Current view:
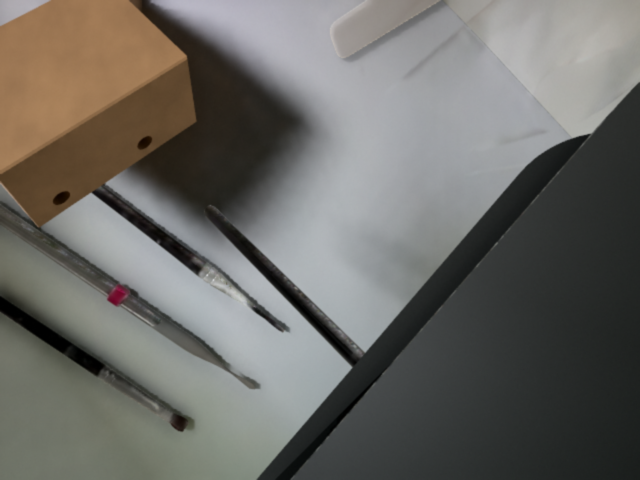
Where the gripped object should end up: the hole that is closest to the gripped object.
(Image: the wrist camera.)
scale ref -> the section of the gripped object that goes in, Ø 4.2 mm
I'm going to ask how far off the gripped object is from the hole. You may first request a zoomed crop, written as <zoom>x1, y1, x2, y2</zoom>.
<zoom>90, 90, 290, 290</zoom>
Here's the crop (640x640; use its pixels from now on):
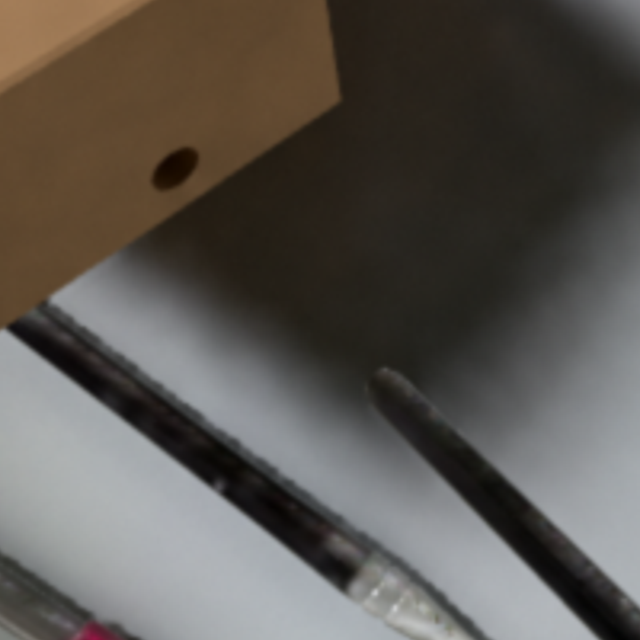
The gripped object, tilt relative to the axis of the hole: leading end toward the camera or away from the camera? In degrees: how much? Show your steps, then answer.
If it were straight, the gripped object would be seen about 67° from end-on
It's seen about 57° from end-on
Its tail end leans 67 - 57 = 10° toward the camera, so its leading end points away from the camera
=> 10 deg away
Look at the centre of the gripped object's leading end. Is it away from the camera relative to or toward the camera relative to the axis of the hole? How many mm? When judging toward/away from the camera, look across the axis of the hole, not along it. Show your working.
Leading end at [374, 378], hole at [175, 169]
Gap along the axis ≈ 27.5 mm
Pushed straight in, it lands at [182, 180]
Its miss has a component of 13.4 px away from the camera
Scale that way ≈ 5.87 px/mm
Offset = 13.4 / 5.87 = 2.3 mm
=> 2.3 mm away
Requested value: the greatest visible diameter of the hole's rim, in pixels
56
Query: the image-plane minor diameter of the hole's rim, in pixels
31
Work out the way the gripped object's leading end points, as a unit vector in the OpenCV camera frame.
[-0.68, -0.62, 0.39]
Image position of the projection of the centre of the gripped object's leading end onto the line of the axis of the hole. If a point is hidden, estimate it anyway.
[369, 369]
